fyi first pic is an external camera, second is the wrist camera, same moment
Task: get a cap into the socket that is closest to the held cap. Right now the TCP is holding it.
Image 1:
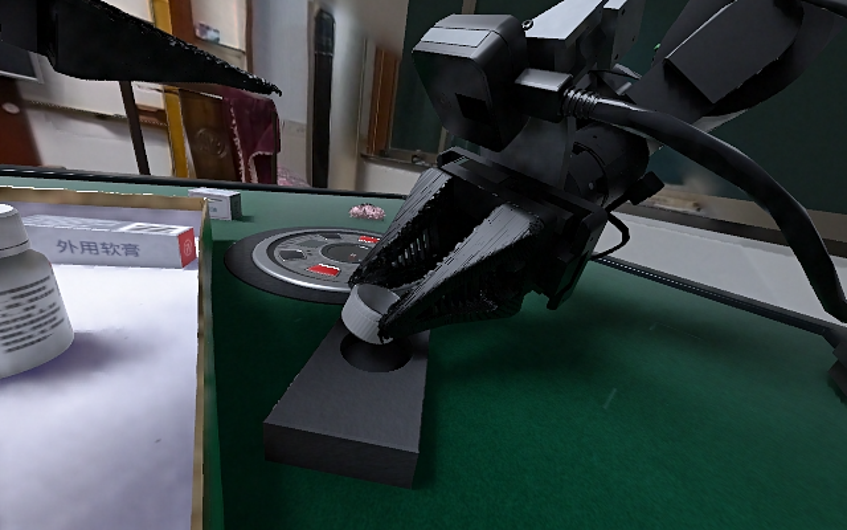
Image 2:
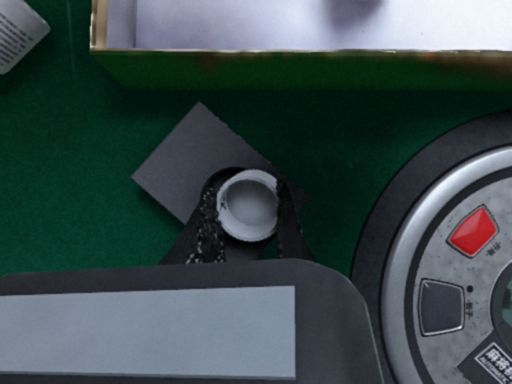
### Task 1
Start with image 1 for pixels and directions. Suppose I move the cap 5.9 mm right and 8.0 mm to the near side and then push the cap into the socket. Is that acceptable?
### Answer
Not yet. Swing the cap's rear end 20.8 deg left, pivoting on its leading end. Then make that move, and slide it straight in.
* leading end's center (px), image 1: (368, 323)
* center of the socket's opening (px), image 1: (377, 346)
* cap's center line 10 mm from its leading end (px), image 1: (377, 308)
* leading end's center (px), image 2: (254, 199)
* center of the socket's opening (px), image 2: (235, 201)
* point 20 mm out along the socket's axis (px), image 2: (233, 201)
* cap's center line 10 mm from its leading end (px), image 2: (250, 205)
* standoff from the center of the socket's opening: 7.5 mm
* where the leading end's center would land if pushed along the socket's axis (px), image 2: (254, 199)
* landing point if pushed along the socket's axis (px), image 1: (367, 335)
